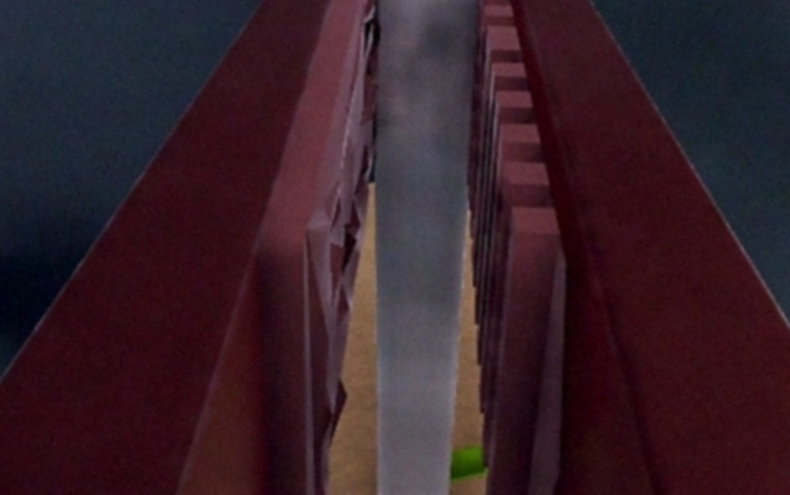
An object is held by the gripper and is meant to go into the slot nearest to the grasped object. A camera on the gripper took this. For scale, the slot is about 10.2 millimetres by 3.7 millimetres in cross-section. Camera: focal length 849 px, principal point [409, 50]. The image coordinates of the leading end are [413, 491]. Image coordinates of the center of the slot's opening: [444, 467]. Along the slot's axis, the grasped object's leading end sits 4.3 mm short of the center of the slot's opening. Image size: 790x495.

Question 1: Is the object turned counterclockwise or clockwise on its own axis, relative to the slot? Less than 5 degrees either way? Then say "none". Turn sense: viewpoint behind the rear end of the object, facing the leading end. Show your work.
Across its leading end, its midline runs from [377, 489] to [448, 494]
Matched to the slot, that would run from [377, 494] to [448, 489]
So it's rolled about 9° clockwise
Final answer: clockwise

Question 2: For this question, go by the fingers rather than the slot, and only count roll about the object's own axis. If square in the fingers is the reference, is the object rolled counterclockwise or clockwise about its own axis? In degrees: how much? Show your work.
Across its leading end, its midline runs from [377, 489] to [448, 494]
Square in the fingers, that would run from [377, 490] to [448, 493]
So it's rolled about 1° clockwise
Final answer: clockwise, 1 degree

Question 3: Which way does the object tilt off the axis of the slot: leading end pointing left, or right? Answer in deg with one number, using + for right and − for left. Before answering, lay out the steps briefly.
Leading end at [413, 491]
50 mm back along its center line: [428, 123]
If it were straight, that would be at [330, 127]
The difference has a component of 96.2 px right
At about 10.49 px/mm, that's 96.2 / 10.49 = 9.2 mm
Its rear end leans asin(9.2 / 50) = 11° that way, so its leading end points left
Final answer: -11

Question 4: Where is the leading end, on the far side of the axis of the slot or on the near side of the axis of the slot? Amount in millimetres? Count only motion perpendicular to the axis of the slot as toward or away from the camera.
near side, 5.9 mm

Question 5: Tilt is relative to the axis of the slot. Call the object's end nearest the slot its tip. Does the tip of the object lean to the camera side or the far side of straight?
It leans to the far side, by 2°.

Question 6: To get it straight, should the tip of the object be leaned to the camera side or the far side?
Lean it 2° to the camera side.

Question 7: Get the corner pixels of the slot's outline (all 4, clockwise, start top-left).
[404, 463], [481, 447], [486, 471], [407, 487]

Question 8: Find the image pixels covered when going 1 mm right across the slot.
7.8

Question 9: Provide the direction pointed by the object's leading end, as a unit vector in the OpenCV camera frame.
[-0.03, 0.91, 0.41]
